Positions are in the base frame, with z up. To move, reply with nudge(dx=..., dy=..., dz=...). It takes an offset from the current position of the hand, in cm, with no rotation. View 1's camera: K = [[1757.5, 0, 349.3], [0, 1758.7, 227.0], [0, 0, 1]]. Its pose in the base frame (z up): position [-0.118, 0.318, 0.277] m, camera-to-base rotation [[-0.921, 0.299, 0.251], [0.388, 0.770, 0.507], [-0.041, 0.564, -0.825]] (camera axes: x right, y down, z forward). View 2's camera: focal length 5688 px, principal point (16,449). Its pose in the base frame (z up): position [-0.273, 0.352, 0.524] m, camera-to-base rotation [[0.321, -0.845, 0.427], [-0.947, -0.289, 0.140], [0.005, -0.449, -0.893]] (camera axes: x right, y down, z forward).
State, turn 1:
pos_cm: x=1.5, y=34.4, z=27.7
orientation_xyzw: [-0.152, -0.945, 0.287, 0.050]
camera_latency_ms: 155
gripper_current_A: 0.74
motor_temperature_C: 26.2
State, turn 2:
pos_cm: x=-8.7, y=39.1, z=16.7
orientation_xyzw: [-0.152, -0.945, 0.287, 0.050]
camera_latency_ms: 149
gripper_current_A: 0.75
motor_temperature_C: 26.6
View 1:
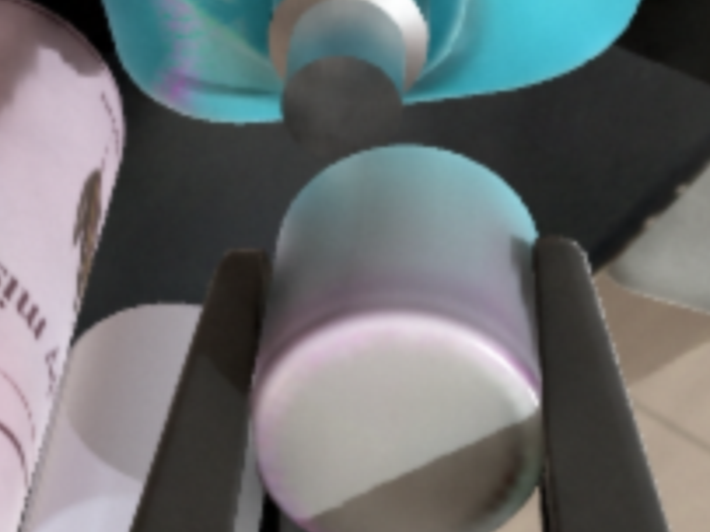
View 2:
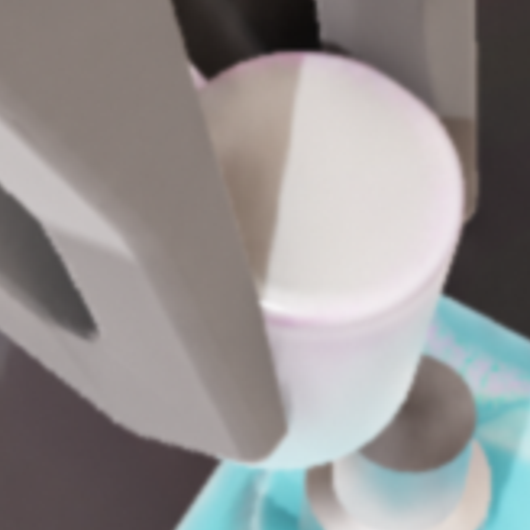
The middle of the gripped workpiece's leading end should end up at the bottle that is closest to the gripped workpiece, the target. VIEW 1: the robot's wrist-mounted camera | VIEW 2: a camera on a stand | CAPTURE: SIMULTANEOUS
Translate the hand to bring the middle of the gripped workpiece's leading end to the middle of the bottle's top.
nudge(dx=0.2, dy=-1.0, dz=-0.9)

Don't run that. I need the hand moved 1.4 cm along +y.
nudge(dx=0.0, dy=1.4, dz=0.0)

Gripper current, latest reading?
0.75 A
